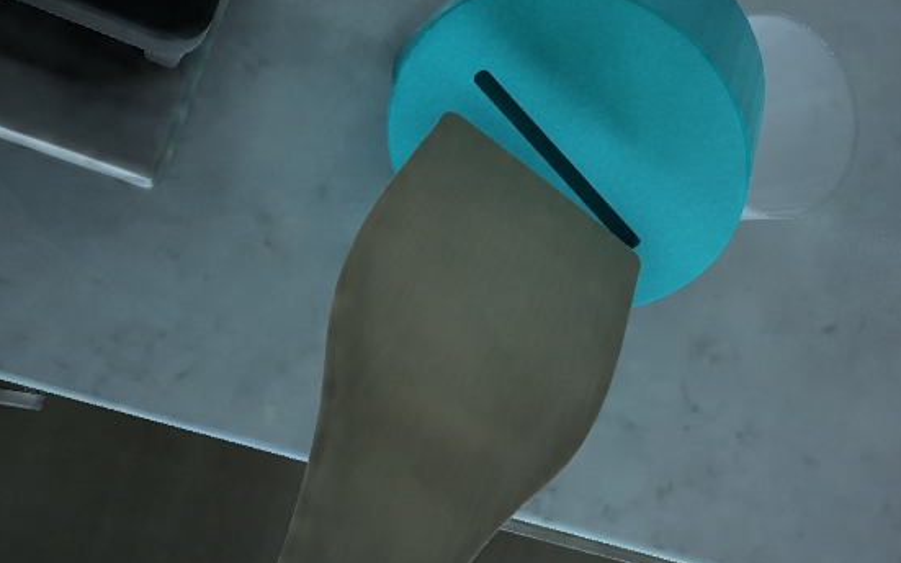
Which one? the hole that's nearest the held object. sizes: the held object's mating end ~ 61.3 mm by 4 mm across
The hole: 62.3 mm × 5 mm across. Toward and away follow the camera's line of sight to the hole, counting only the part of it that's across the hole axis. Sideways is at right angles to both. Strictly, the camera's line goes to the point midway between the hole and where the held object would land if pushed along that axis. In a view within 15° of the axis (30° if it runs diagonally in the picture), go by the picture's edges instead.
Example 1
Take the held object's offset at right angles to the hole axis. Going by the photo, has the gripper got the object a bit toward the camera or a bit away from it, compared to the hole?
A bit toward the camera, 4.9 mm.

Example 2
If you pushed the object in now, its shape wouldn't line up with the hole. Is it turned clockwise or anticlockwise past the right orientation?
It's turned anticlockwise past it.

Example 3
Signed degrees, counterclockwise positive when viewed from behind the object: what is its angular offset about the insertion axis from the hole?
+10
